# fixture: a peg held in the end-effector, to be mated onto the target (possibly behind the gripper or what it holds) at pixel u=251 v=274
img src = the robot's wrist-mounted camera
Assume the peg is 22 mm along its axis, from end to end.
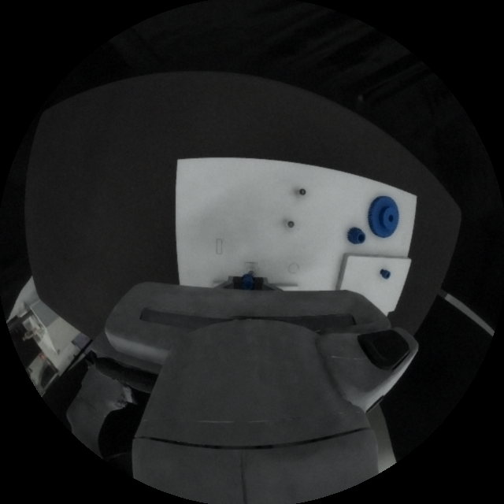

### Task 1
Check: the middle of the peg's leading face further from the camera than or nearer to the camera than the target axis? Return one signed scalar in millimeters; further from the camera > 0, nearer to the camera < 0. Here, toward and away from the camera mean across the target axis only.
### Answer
-2
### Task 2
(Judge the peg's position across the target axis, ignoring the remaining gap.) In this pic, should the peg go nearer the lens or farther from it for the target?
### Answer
Farther
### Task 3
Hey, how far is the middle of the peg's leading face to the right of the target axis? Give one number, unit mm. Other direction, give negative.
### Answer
-4
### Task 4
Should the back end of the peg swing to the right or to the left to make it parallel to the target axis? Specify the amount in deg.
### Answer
left, 1°
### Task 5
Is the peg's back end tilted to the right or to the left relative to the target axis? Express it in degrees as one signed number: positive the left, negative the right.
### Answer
-1
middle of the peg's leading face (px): (247, 279)
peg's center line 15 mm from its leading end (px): (247, 286)
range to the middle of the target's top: 21.6 cm
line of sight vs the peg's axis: 30°
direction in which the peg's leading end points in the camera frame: [-0.03, -0.35, 0.94]
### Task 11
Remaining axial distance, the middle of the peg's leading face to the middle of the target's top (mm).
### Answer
Can't tell exactly from this far: probably 5 to 27 mm. A closer look would settle it.
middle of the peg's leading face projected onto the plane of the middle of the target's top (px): (247, 272)
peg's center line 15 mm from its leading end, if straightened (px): (247, 285)
